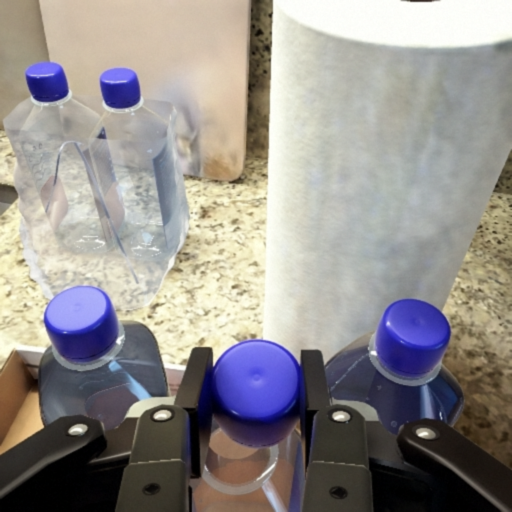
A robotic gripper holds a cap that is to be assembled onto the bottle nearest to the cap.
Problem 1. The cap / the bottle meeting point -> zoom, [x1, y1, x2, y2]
[200, 320, 380, 500]
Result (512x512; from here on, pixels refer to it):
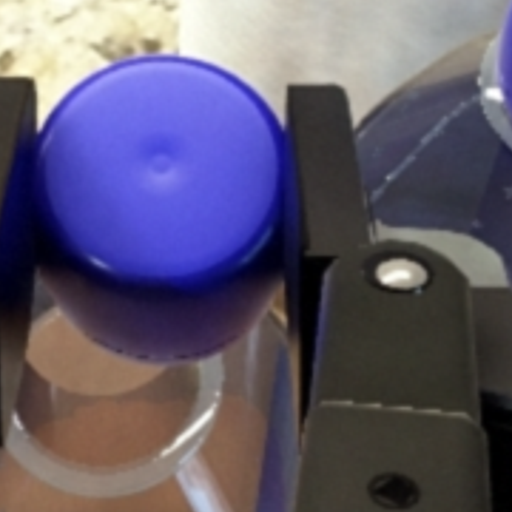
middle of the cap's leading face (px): (164, 245)
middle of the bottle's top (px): (102, 309)
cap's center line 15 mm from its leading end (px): (162, 191)
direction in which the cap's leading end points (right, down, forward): [0.02, 0.64, 0.77]
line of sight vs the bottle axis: 26°
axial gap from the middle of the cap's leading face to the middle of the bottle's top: 20.4 mm
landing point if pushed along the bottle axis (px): (162, 324)

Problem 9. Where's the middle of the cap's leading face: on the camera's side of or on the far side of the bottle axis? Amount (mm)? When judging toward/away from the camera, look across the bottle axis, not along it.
2.2 mm to the camera's side

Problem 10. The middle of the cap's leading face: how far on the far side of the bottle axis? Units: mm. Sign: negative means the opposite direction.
-2.2

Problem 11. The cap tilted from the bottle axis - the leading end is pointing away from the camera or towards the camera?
away

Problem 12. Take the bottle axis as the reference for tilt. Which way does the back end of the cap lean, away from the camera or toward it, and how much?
Toward the camera, 6 degrees.

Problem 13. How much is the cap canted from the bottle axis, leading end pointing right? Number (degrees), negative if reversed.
2
